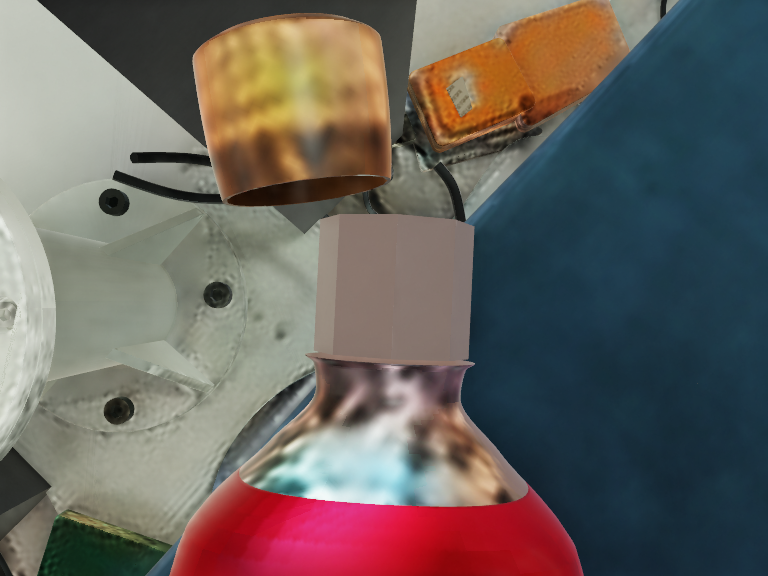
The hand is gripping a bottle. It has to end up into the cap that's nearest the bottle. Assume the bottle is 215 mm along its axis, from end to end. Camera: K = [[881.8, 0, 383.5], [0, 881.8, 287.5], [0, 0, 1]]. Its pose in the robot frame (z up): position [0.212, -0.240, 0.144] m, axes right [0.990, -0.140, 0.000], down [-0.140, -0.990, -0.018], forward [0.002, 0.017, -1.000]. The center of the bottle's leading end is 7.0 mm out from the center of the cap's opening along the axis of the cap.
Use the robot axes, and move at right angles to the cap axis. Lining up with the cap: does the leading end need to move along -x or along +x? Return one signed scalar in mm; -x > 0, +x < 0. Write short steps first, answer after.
Move right ≈ -13.8 mm, along [1.00, 0.00, -0.02]
Move to the far side ≈ 1.0 mm, along [-0.02, 0.00, -1.00]
x: -13.8 × 1.0 + 1.0 × -0.02 = -13.8 mm
So: 13.8

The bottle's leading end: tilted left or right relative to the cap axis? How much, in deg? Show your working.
Leading end at (397, 222)
50 mm back along its center line: (380, 531)
If it were straight, that would be at (440, 528)
The difference has a component of 60.1 px left
At about 6.21 px/mm, that's 60.1 / 6.21 = 9.7 mm
Its tail end leans asin(9.7 / 50) = 11° that way, so its leading end points right
So: Right, 11 degrees

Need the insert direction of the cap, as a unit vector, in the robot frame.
[0.00, 1.00, 0.00]

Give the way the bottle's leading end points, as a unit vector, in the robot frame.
[0.19, 0.98, -0.01]

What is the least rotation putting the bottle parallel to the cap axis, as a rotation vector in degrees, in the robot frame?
[0, 0, 11]
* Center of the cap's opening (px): (307, 191)
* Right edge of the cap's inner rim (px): (387, 180)
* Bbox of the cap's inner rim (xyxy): [227, 175, 386, 206]
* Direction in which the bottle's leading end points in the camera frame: [0.05, -1.00, 0.02]
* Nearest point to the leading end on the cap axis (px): (313, 234)
